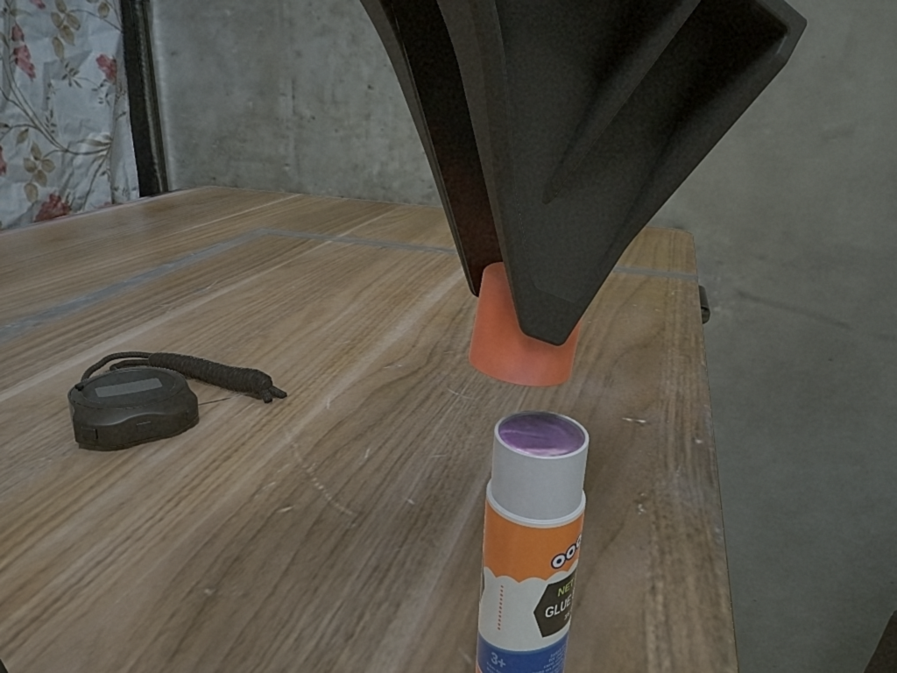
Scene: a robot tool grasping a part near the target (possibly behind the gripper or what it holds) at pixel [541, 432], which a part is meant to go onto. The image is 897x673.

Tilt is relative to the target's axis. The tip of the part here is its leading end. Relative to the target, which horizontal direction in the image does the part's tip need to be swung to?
Right
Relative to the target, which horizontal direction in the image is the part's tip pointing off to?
Left
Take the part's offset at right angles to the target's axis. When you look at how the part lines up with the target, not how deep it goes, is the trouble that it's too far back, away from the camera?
Yes
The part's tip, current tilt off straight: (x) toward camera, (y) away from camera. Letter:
x
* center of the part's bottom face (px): (519, 364)
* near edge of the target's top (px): (540, 457)
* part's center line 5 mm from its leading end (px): (522, 347)
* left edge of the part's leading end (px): (468, 355)
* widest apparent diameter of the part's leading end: 104 px
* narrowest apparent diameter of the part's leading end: 37 px
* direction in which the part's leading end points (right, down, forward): [-0.13, 0.93, 0.34]
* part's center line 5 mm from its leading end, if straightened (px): (520, 347)
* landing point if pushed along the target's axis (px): (515, 416)
